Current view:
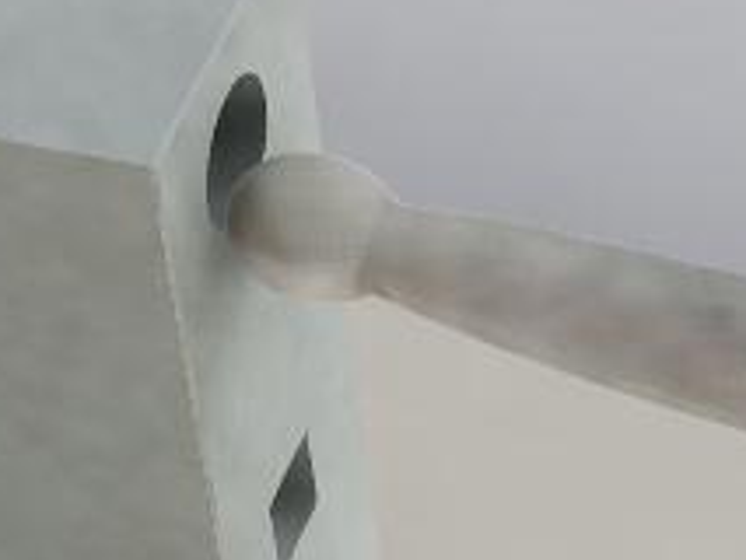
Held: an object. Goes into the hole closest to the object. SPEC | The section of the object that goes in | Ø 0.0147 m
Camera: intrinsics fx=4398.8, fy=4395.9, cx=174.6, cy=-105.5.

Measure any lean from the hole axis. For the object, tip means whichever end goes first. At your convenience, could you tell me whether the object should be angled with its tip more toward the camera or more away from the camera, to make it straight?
Toward

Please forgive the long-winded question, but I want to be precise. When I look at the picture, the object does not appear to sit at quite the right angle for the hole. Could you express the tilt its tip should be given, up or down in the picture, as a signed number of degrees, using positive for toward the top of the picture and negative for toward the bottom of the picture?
-5.3°

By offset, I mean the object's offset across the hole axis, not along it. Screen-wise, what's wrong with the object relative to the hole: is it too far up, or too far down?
It's too far down on the screen.

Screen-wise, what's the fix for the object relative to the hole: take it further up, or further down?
Take it further up on the screen.
